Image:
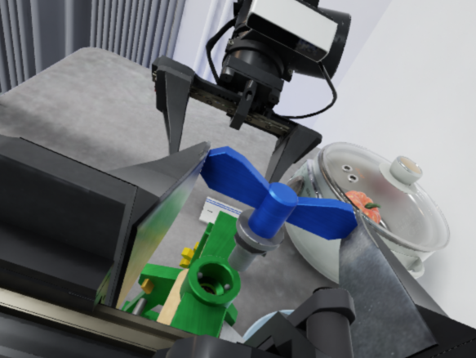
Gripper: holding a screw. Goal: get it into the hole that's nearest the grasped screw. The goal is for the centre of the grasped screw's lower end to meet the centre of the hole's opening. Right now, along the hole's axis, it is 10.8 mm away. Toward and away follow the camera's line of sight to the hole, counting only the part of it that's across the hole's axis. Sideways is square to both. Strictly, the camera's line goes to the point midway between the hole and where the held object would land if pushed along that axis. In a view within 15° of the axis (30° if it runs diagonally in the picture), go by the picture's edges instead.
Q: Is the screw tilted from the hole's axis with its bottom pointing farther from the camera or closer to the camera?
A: closer
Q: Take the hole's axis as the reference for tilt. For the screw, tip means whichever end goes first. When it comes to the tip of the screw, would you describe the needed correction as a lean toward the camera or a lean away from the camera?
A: Away
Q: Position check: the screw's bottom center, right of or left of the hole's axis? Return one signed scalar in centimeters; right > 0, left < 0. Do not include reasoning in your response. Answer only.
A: +0.6
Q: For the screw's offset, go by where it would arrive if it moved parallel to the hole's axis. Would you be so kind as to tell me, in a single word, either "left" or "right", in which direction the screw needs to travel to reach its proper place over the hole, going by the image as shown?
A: left
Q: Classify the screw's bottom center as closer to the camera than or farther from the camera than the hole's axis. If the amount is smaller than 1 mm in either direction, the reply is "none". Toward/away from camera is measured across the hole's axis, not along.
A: farther
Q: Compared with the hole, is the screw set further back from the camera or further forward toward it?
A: Further back
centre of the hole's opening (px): [215, 277]
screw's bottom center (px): [237, 264]
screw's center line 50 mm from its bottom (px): [281, 196]
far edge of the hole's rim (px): [223, 265]
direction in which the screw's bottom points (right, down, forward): [-0.42, 0.67, 0.61]
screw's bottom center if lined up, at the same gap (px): [222, 266]
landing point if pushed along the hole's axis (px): [230, 274]
